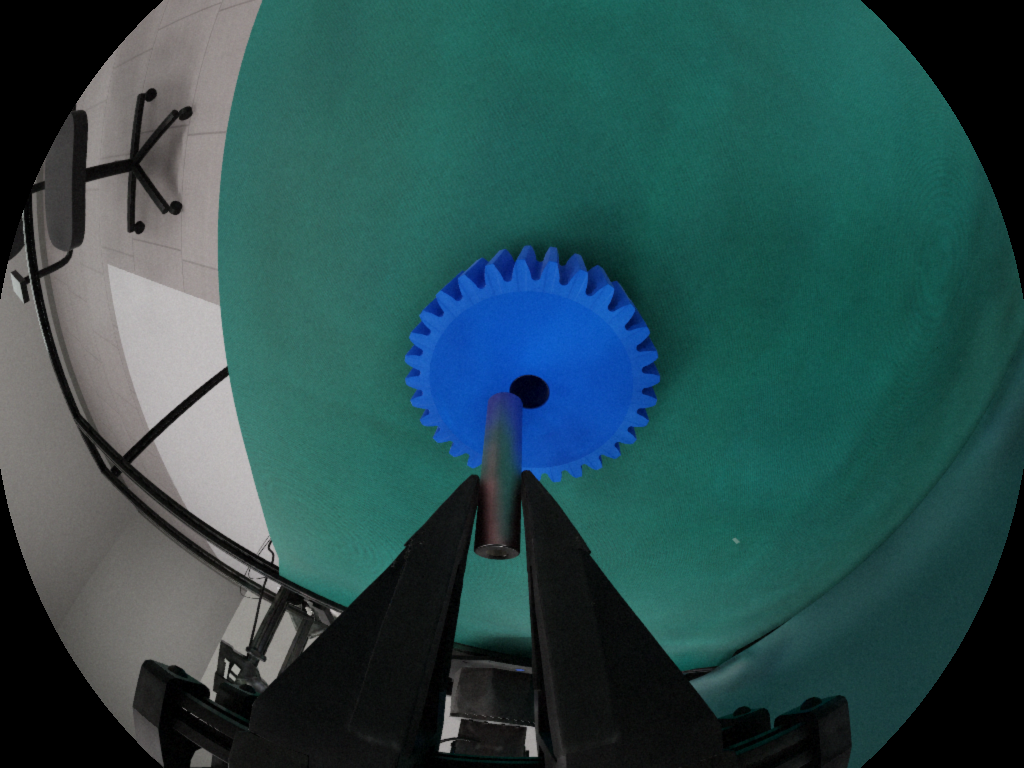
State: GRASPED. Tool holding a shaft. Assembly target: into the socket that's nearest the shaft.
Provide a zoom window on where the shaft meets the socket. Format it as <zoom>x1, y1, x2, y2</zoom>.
<zoom>400, 340, 580, 520</zoom>
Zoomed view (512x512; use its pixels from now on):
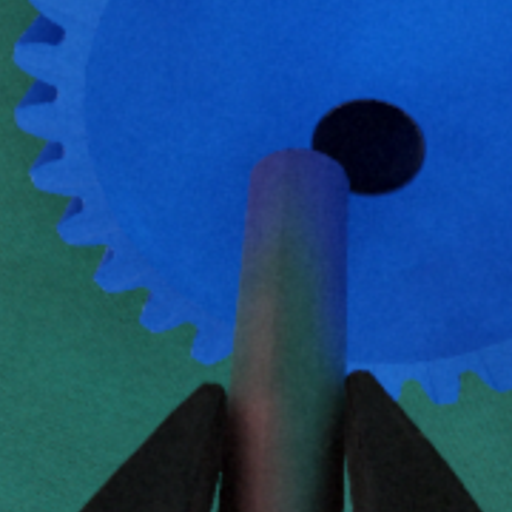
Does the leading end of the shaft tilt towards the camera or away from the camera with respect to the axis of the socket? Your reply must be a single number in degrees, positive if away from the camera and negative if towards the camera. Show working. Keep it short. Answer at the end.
If it were straight, the shaft would be seen about 35° from end-on
It's seen about 47° from end-on
Its back end leans 47 - 35 = 12° away from the camera, so its leading end points towards the camera
=> -12
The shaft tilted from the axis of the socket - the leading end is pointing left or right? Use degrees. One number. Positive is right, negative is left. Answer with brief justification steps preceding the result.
Leading end at (299, 181)
30 mm back along its center line: (287, 393)
If it were straight, that would be at (259, 349)
The difference has a component of 34.3 px right
At about 9.93 px/mm, that's 34.3 / 9.93 = 3.5 mm
Its back end leans asin(3.5 / 30) = 7° that way, so its leading end points left
=> -7
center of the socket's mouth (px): (368, 149)
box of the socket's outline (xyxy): [315, 102, 422, 193]
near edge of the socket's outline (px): (377, 103)
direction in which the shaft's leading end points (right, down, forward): [0.03, -0.70, 0.72]
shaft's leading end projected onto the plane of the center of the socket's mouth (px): (309, 139)
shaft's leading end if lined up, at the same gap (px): (362, 191)
